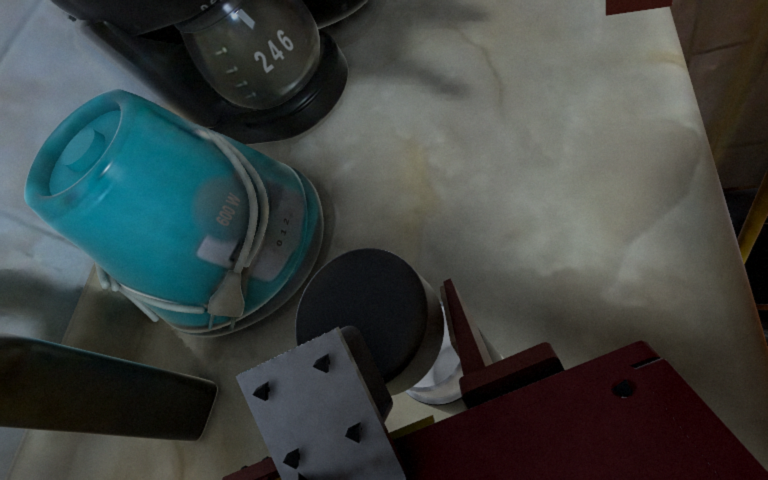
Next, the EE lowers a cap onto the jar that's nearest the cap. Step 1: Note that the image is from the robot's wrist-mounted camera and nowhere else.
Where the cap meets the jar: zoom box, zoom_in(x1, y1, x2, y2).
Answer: zoom_in(310, 200, 550, 440)
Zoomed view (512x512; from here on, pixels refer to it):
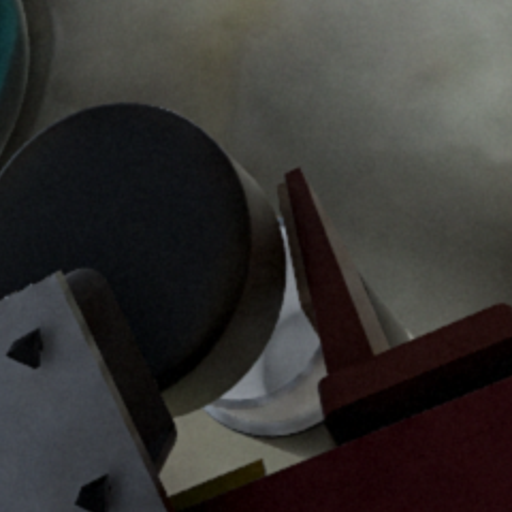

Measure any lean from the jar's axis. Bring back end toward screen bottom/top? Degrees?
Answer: Toward screen top, 3°

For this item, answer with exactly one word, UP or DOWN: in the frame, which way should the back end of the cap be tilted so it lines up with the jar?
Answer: UP

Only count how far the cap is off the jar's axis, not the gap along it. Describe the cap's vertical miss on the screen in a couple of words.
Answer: Too far down

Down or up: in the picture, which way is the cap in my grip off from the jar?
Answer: down
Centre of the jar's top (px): (237, 304)
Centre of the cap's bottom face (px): (152, 274)
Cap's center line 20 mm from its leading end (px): (104, 248)
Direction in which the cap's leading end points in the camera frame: [0.39, 0.38, 0.84]
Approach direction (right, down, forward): [0.40, 0.43, 0.81]
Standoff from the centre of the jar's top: 34.3 mm
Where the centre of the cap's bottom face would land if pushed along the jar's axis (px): (219, 318)
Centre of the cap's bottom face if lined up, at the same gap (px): (174, 258)
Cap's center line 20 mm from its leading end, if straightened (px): (102, 241)
